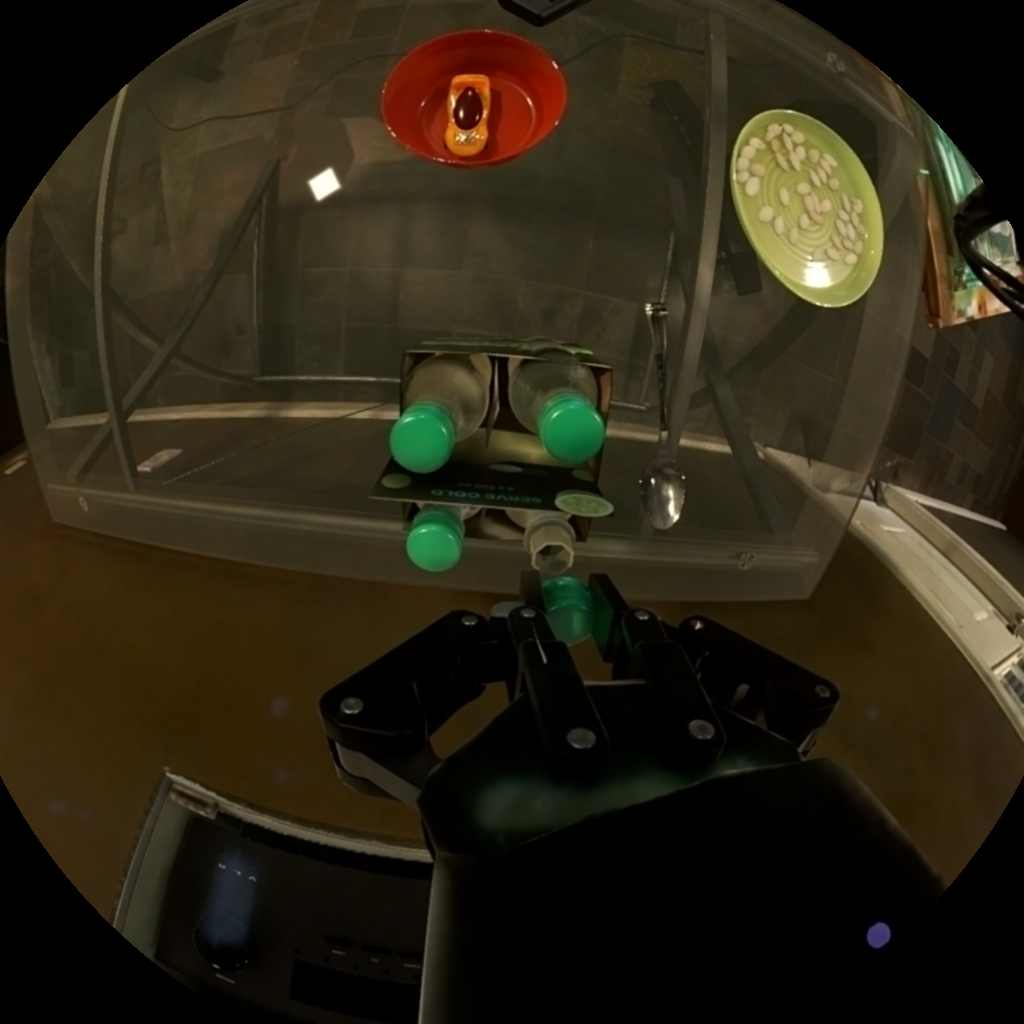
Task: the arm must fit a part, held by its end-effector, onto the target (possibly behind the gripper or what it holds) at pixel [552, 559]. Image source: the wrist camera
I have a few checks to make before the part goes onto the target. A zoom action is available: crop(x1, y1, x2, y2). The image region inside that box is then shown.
crop(490, 510, 630, 650)
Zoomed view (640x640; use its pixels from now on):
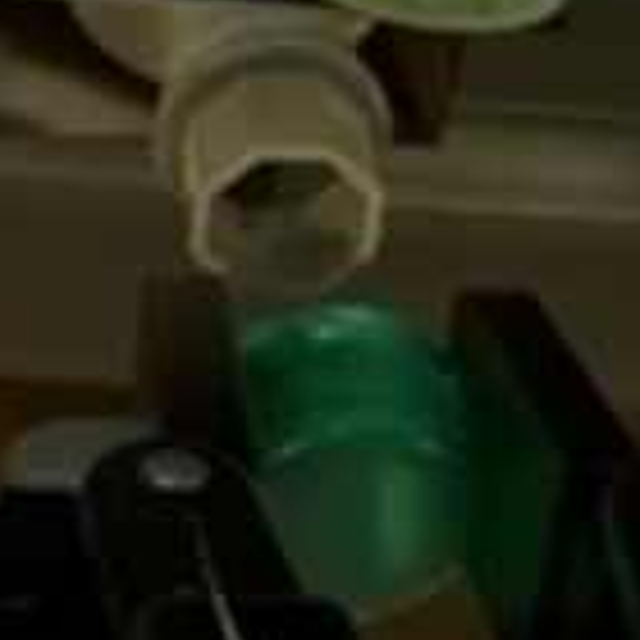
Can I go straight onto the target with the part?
No. Move the part 6.1 mm to the near side. Then slide it straight on.
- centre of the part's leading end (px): (324, 407)
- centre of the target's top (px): (286, 225)
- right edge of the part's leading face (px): (456, 383)
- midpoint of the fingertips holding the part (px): (331, 374)
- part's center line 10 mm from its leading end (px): (336, 480)
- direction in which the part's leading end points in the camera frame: [-0.01, -0.48, 0.88]
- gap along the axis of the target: 20.9 mm
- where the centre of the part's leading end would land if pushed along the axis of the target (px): (300, 270)
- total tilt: 2°
